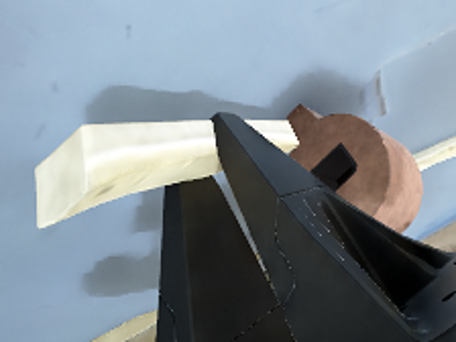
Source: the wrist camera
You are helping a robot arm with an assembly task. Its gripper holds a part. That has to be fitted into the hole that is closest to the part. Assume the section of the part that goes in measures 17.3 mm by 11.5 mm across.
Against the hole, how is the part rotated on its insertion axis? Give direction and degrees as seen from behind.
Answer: Clockwise 11.7°
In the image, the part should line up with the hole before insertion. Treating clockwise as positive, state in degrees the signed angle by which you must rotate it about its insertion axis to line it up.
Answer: -11.7°
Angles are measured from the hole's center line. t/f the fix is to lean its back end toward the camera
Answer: false
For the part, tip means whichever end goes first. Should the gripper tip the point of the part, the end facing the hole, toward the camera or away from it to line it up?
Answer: Toward the camera
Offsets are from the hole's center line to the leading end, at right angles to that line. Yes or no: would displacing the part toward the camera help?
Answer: Yes
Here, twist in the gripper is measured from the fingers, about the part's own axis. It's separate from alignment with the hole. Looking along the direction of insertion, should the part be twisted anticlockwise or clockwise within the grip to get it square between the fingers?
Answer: anticlockwise
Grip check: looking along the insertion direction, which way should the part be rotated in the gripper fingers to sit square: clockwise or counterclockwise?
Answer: Counterclockwise
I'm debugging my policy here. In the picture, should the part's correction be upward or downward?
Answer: Downward
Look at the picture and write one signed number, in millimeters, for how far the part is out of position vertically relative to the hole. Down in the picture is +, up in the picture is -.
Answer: -3.5 mm
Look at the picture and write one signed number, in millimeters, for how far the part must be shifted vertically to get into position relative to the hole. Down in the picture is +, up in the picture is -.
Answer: +3.5 mm
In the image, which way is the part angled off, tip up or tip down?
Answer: Tip up
